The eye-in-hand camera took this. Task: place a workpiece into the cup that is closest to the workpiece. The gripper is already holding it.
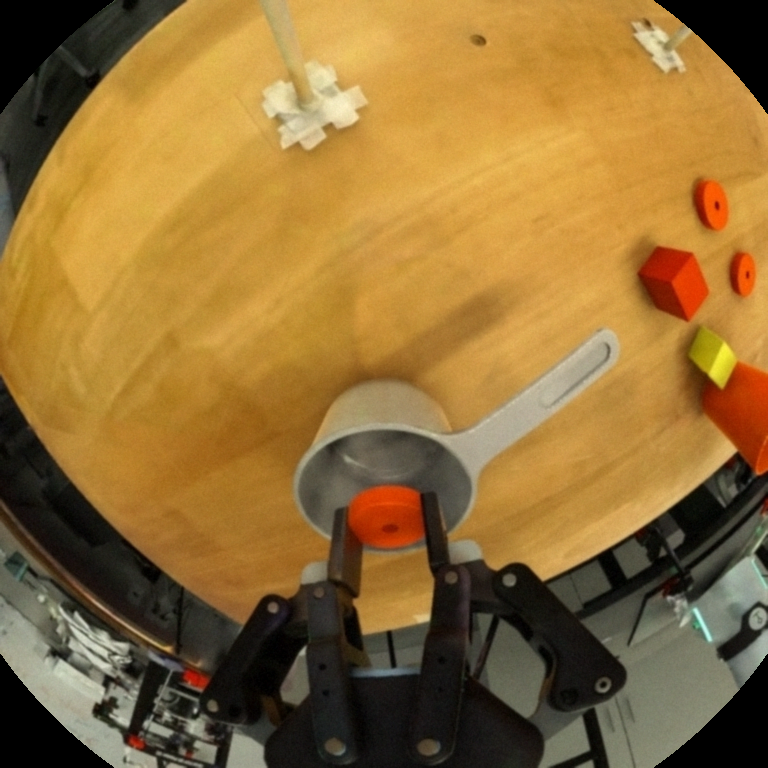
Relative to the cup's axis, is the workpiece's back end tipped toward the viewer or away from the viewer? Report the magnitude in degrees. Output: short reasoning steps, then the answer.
Leading end at (388, 510)
10 mm back along its center line: (389, 528)
If it were straight, that would be at (388, 526)
The difference has a component of 1.7 px away from the viewer
At about 1.42 px/mm, that's 1.7 / 1.42 = 1.2 mm
Its back end leans asin(1.2 / 10) = 7° that way, so its leading end points toward the viewer
Final answer: away, 7°

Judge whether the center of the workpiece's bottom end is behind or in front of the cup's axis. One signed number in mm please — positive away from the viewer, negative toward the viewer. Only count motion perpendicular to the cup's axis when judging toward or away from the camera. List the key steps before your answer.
Leading end at (388, 510), cup at (385, 502)
Gap along the axis ≈ 4.2 mm
Pushed straight in, it lands at (388, 503)
Its miss has a component of 1.6 px away from the viewer
Scale that way ≈ 1.46 px/mm
Offset = 1.6 / 1.46 = 1.1 mm
Final answer: 1.1
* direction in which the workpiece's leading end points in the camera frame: [-0.02, -0.53, 0.85]
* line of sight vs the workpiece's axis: 54°
